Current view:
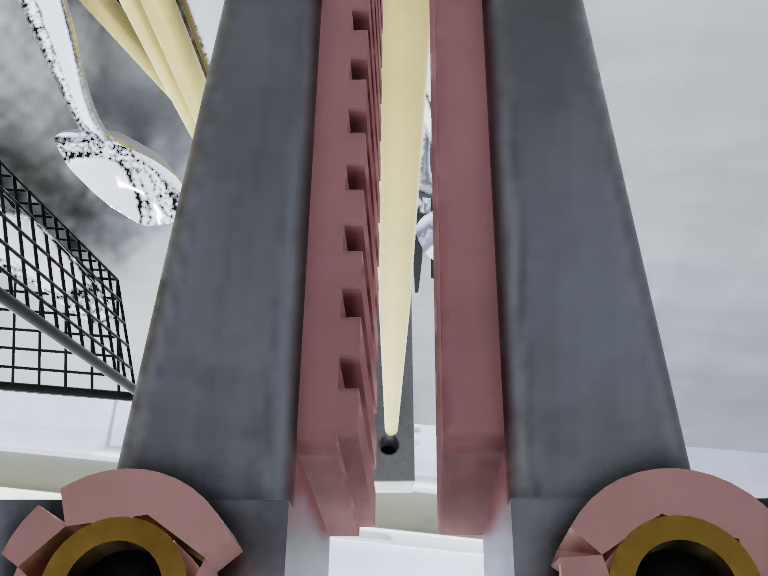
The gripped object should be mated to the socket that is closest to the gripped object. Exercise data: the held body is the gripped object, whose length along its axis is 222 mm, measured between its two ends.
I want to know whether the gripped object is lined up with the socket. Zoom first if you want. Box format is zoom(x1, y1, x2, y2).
zoom(360, 400, 460, 500)
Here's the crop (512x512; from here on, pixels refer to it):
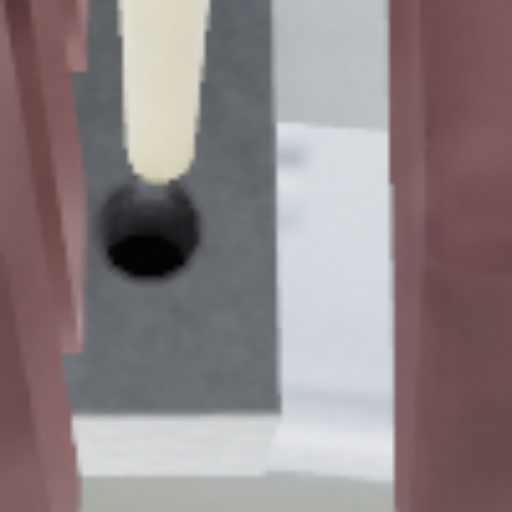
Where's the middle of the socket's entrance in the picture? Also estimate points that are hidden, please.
(148, 228)
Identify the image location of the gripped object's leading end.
(160, 153)
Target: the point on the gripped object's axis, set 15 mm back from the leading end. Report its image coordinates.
(161, 93)
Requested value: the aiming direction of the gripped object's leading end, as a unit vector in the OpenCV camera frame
[0.00, 0.37, 0.93]
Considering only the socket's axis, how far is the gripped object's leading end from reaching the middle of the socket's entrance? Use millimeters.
Can't tell exactly from nearly end-on: about 0 to 27 mm. A look from the side would help.
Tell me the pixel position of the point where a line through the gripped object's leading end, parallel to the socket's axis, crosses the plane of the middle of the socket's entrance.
(157, 190)
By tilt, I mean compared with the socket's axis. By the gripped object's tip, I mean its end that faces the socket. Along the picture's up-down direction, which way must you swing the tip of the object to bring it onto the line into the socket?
Upward
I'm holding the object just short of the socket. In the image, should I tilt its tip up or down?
Up
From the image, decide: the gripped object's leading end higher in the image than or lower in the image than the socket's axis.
higher
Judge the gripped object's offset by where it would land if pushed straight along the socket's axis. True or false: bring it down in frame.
True
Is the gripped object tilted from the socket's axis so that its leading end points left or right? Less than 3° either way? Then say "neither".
neither
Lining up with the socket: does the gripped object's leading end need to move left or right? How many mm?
1 mm left
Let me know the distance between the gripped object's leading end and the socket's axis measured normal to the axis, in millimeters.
2
